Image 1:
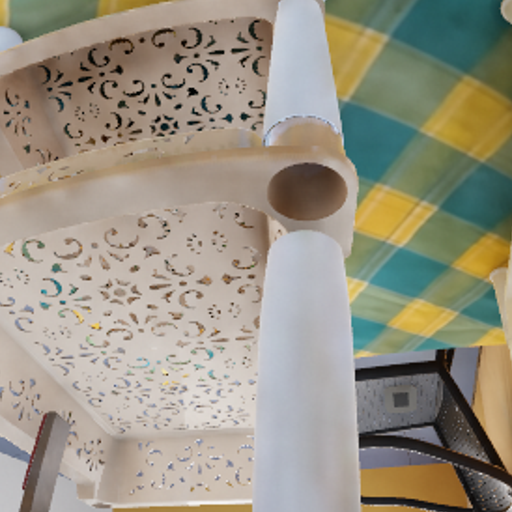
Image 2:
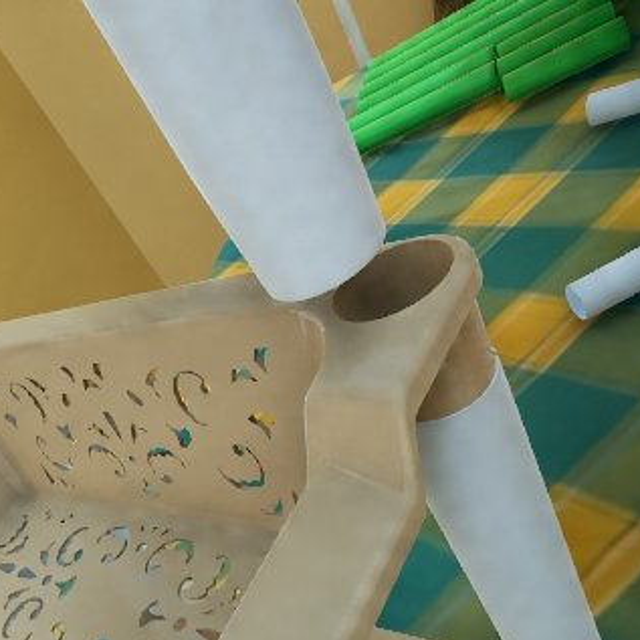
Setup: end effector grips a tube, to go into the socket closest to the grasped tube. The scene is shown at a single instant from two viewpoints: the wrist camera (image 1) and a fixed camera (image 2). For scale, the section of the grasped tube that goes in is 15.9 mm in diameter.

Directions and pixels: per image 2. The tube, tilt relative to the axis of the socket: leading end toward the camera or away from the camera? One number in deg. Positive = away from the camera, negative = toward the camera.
-0.8
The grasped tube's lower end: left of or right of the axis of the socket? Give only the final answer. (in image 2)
left
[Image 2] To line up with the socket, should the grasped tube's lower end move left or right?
right
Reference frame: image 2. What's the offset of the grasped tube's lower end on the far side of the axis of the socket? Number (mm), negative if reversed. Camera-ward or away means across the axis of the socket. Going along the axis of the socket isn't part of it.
-7
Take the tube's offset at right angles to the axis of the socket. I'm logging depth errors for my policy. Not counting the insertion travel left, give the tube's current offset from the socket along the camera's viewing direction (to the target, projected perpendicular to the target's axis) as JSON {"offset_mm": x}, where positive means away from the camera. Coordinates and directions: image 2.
{"offset_mm": -7}
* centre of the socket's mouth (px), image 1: (307, 193)
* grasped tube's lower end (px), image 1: (305, 254)
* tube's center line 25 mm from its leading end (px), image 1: (305, 353)
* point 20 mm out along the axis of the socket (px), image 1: (308, 260)
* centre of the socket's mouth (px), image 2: (390, 280)
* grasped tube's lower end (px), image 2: (325, 260)
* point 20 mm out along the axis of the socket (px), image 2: (325, 142)
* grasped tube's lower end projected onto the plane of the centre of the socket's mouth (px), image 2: (360, 326)
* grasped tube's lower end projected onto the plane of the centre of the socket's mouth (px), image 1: (305, 222)
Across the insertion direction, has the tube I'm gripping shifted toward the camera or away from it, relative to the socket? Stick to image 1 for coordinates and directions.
It has shifted away from the camera.
